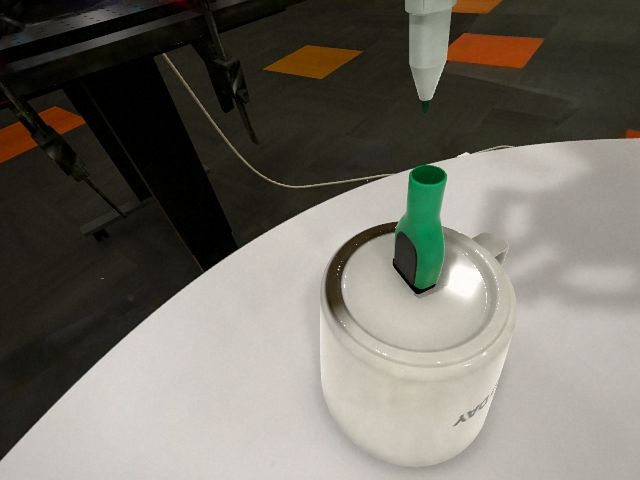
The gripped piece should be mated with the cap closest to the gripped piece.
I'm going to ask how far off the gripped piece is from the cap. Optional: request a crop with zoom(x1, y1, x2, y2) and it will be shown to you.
zoom(250, 0, 540, 290)
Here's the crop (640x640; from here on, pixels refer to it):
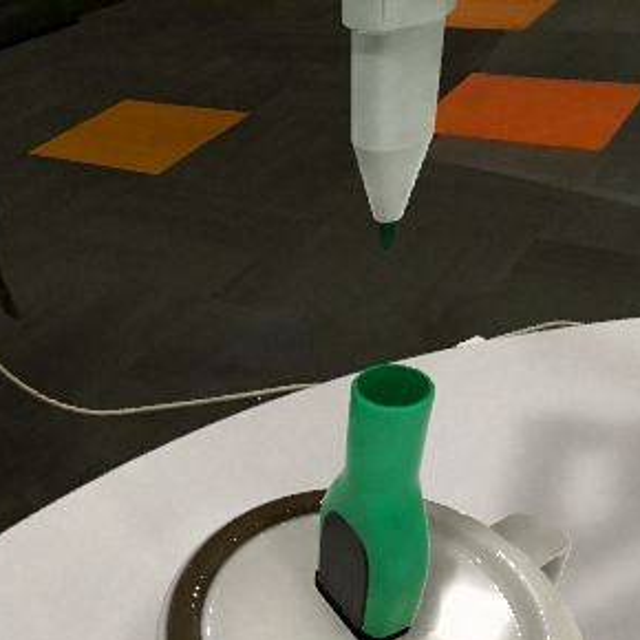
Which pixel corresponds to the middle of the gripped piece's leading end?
x=385, y=256
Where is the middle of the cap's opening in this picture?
x=393, y=385
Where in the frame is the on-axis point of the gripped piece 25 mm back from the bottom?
x=398, y=11
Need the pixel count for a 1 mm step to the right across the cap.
7.8
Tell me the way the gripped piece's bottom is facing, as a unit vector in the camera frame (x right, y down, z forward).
[0.19, 0.65, 0.74]
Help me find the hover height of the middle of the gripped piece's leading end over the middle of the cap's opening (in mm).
17 mm
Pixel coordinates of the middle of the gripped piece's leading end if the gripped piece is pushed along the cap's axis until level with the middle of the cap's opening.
x=372, y=375
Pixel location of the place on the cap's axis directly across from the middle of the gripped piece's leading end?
x=409, y=266
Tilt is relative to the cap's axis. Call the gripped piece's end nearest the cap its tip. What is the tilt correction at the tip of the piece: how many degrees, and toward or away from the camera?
4° toward the camera
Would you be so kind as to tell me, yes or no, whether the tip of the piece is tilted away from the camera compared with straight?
Yes
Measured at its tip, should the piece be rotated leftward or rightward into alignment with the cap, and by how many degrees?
Leftward, 3°
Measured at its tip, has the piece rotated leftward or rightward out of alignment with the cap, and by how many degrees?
Rightward, 3°
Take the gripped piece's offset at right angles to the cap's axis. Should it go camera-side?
Yes.
